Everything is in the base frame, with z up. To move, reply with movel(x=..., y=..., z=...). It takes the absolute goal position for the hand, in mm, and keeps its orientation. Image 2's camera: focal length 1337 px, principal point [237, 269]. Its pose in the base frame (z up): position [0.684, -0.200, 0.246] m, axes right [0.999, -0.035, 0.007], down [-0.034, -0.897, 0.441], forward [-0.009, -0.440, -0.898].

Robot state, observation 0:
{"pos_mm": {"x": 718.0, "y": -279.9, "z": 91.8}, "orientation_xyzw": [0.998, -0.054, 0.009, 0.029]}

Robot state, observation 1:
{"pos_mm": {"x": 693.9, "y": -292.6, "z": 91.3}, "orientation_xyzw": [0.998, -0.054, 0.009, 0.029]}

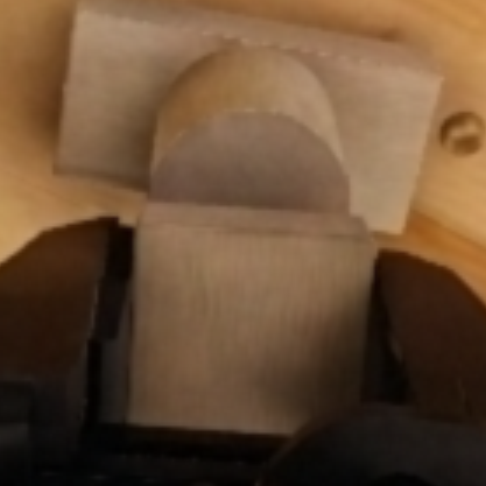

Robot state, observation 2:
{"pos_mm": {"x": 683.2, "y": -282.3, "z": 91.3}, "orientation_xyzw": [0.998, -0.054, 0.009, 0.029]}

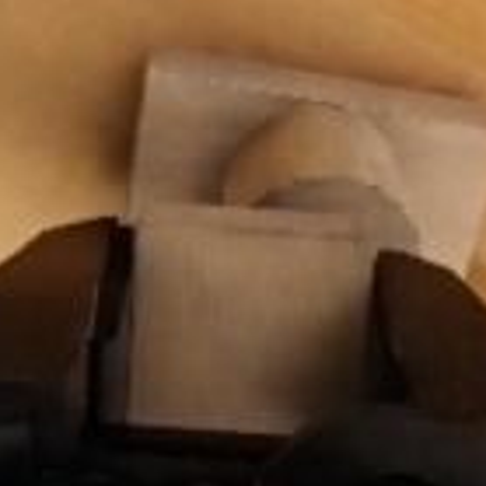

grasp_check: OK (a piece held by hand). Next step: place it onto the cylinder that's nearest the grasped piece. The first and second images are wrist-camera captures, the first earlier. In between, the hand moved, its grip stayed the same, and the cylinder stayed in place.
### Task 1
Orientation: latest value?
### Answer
[0.998, -0.054, 0.009, 0.029]
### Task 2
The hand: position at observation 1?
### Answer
{"x": 693.9, "y": -292.6, "z": 91.3}
